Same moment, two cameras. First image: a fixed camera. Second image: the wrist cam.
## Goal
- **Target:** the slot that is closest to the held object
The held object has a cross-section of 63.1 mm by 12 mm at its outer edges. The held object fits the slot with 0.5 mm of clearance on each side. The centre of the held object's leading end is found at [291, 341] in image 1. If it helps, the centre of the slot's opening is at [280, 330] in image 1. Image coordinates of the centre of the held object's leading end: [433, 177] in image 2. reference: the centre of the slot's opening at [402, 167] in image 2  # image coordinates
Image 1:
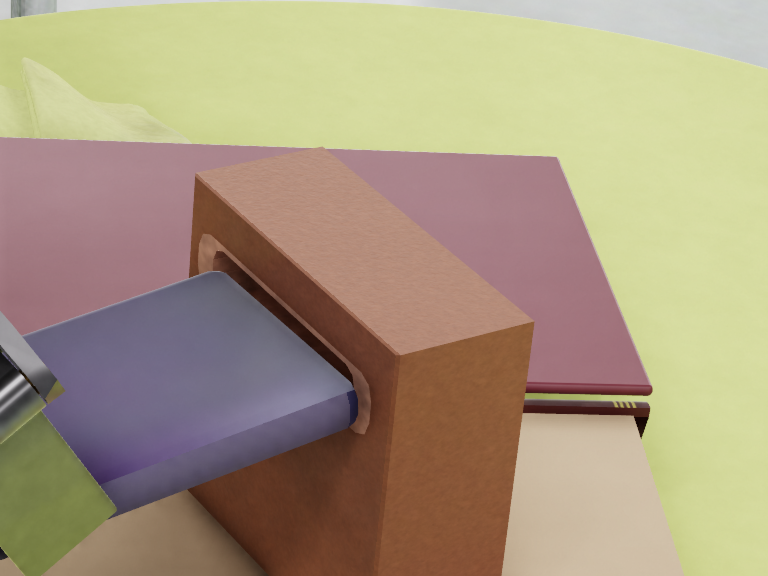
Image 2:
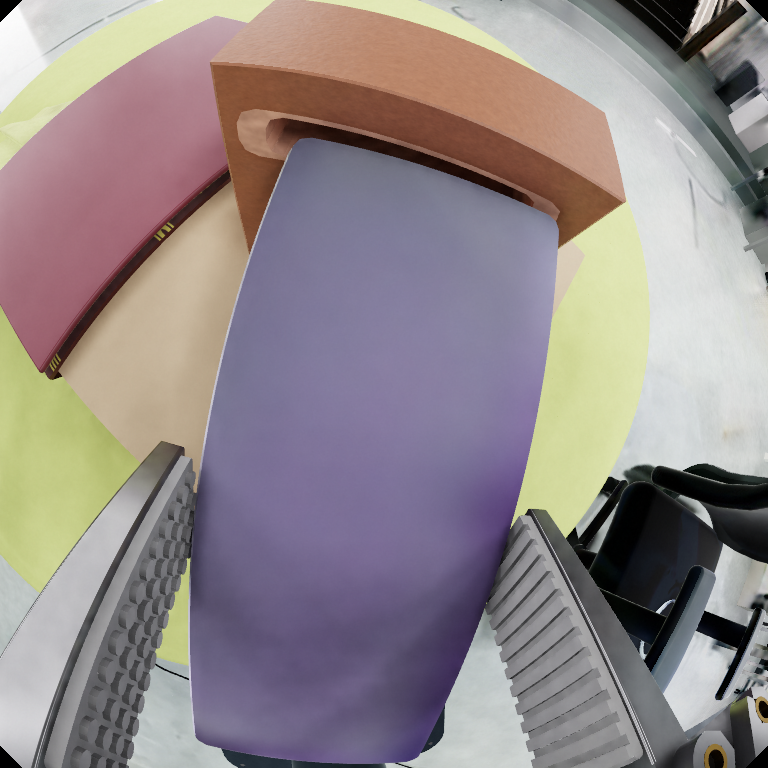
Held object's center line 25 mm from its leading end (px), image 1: [197, 376]
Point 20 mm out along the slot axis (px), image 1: [205, 348]
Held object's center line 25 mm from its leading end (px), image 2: [412, 276]
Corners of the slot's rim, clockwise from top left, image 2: [264, 114], [541, 201], [513, 227], [267, 153]
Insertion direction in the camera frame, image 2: [0.20, -0.97, 0.17]
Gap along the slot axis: 1 mm
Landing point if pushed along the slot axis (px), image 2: [434, 173]
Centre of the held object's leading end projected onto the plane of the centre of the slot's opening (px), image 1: [296, 340]
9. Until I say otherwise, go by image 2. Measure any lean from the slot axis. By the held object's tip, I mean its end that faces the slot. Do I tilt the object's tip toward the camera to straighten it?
No.
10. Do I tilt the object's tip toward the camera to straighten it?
No.
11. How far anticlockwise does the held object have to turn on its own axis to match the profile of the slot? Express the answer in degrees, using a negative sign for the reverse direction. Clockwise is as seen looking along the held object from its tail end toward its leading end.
-1
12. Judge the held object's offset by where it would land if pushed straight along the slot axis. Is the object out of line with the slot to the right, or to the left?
right
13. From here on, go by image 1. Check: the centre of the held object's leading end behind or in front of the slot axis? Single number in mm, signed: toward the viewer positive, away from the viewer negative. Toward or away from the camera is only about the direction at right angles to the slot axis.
+7
